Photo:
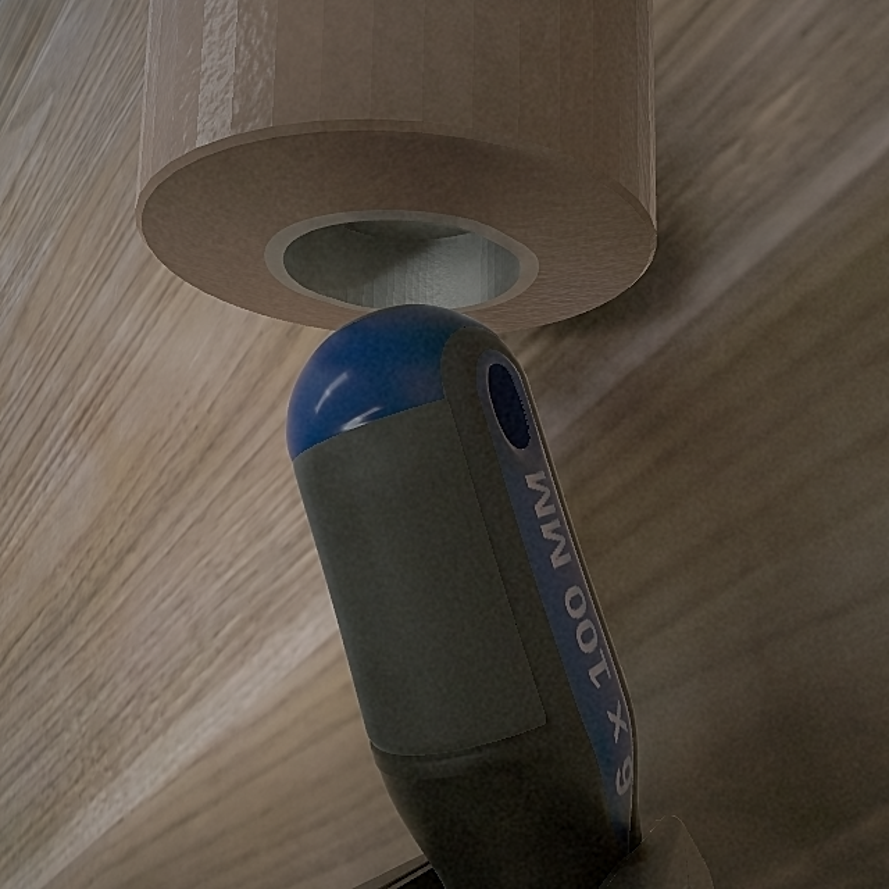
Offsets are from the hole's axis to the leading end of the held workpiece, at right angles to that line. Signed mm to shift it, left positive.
-3.1 mm
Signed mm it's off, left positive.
3.1 mm
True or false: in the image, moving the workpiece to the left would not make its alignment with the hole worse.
False
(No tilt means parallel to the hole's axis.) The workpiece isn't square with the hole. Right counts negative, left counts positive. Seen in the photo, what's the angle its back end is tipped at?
-18.0°
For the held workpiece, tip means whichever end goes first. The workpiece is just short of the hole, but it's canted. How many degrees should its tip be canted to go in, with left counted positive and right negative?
-18.0°
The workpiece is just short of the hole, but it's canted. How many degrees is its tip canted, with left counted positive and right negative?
+18.0°
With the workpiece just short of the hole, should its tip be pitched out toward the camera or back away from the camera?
Out toward the camera
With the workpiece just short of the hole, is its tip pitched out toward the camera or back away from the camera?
Back away from the camera
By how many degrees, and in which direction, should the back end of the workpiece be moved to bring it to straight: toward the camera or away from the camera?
3.2°, away from the camera
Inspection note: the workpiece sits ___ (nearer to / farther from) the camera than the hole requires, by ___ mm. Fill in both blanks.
Nearer to, 3.7 mm
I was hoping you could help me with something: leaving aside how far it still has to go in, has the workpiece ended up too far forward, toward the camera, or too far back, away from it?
forward
